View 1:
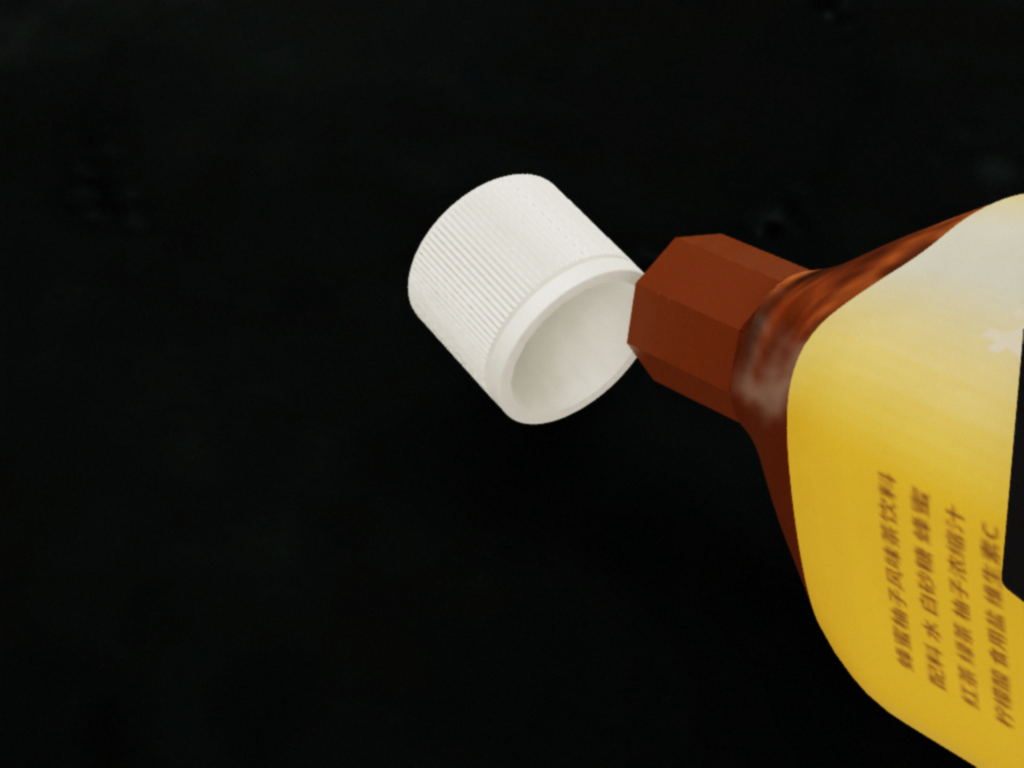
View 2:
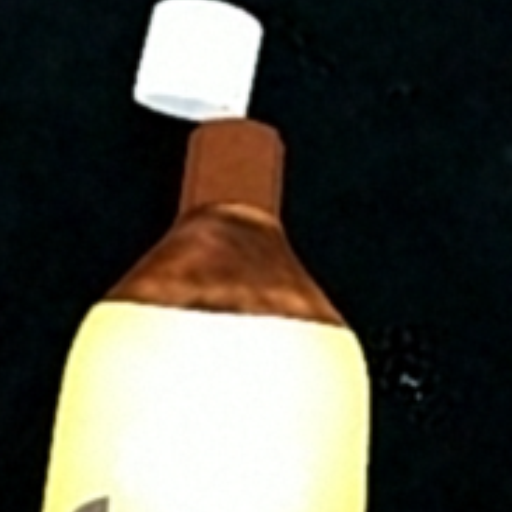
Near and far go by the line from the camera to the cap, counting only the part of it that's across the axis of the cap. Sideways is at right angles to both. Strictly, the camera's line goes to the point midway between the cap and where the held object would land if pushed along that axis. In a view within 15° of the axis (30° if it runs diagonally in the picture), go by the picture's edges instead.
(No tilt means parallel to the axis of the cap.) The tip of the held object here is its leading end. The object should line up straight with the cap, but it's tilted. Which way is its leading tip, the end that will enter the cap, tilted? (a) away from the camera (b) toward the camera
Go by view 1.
a

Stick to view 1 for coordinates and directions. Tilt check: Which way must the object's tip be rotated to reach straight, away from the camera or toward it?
The tip must be rotated 15.1° toward the camera.

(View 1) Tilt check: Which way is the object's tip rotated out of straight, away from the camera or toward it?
The tip is rotated 15.1° away from the camera.

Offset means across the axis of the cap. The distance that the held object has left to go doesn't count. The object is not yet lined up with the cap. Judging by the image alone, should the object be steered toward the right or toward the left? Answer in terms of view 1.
Toward the left

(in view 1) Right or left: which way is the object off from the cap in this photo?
It's off to the right.

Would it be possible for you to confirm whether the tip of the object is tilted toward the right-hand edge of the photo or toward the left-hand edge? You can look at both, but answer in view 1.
It is tilted toward the left-hand edge.
